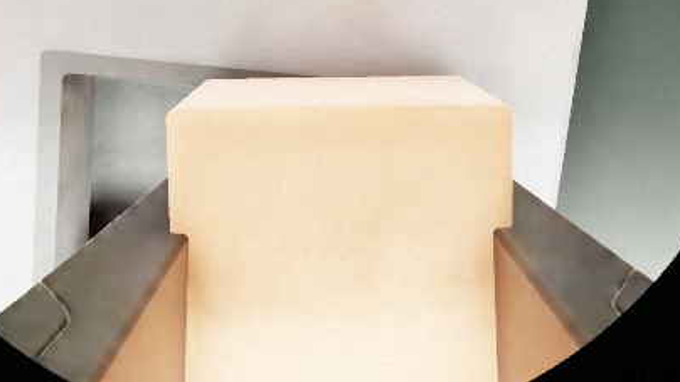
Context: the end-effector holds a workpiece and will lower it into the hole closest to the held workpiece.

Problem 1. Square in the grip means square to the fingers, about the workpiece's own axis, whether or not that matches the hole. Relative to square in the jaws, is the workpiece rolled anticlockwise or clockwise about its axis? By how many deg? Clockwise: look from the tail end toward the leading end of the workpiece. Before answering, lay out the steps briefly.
Across its leading end, its midline runs from (207, 206) to (463, 199)
Square in the fingers, that would run from (207, 205) to (463, 201)
So it's rolled about 1° anticlockwise
=> anticlockwise, 1°
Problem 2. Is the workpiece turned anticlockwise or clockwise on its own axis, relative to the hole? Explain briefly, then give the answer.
Across its leading end, its midline runs from (207, 206) to (463, 199)
Matched to the hole, that would run from (208, 192) to (463, 213)
So it's rolled about 6° anticlockwise
=> anticlockwise
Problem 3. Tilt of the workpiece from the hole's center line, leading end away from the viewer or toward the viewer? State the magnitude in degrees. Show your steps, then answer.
If it were straight, the workpiece would be seen about 18° from end-on
It's seen about 12° from end-on
Its tail end leans 18 - 12 = 6° toward the viewer, so its leading end points away from the viewer
=> away, 6°
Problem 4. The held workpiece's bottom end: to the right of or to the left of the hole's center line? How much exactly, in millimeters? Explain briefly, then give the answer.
Leading end at (337, 203), hole at (189, 210)
Gap along the axis ≈ 2.4 mm
Pushed straight in, it lands at (337, 197)
Its miss has a component of 142.3 px to the right
Scale that way ≈ 7.23 px/mm
Offset = 142.3 / 7.23 = 19.7 mm
=> right, 19.7 mm
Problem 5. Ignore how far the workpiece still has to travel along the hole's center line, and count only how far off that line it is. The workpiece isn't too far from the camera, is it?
No, it isn't.
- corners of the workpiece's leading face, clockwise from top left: (203, 78), (464, 75), (463, 320), (211, 330)
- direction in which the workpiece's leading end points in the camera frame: [-0.09, -0.12, 0.99]
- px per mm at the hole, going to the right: 7.3
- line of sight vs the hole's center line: 20°
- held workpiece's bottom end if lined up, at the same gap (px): (187, 216)
